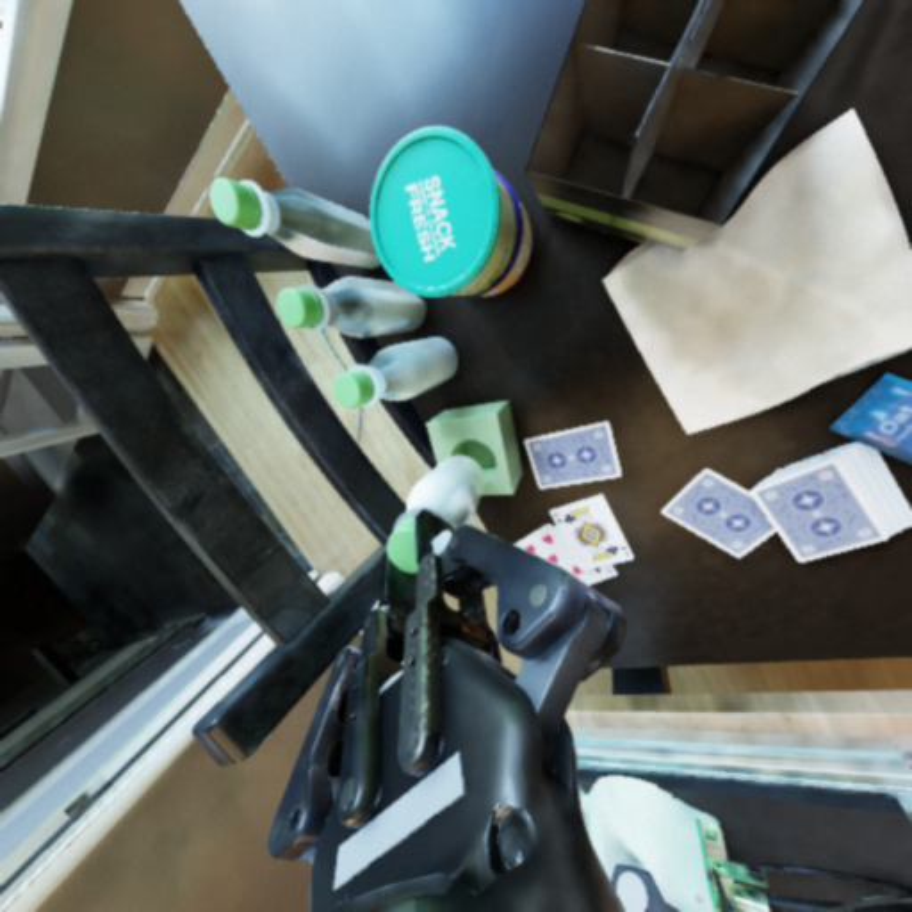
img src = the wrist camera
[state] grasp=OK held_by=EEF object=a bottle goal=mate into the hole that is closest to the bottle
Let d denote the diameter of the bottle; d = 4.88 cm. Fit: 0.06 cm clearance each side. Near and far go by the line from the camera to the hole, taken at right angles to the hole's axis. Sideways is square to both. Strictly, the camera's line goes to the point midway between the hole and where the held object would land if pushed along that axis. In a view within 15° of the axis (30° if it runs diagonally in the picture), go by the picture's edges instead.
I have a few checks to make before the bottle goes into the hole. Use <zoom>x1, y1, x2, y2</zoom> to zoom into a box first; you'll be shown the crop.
<zoom>340, 390, 550, 600</zoom>
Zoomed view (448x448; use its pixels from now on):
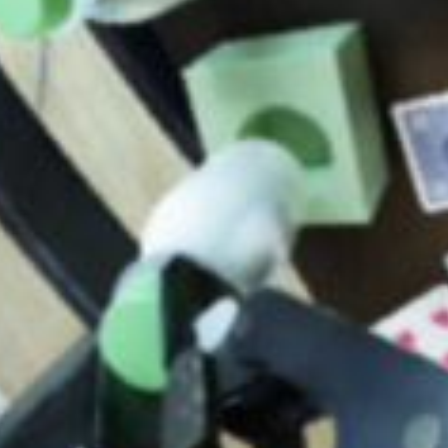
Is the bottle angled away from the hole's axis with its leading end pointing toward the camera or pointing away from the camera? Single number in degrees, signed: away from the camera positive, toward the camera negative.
19
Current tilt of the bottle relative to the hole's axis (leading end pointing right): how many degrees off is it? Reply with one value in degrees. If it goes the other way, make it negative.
-1
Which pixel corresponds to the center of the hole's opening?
(283, 154)
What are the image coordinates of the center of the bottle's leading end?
(254, 191)
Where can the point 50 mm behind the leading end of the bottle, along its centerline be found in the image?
(235, 219)
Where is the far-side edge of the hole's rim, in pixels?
(257, 187)
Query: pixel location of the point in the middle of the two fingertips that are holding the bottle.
(165, 320)
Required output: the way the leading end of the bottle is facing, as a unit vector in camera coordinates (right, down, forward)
[0.17, -0.15, 0.97]
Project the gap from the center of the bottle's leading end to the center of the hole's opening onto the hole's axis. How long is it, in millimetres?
Hard to tell from this far: about 27 to 63 mm. A closer look would settle it.
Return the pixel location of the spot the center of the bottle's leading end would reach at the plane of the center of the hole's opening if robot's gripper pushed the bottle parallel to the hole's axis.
(276, 163)
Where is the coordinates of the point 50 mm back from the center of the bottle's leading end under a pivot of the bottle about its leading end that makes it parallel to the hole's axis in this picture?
(211, 247)
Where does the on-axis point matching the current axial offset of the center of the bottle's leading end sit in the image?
(261, 181)
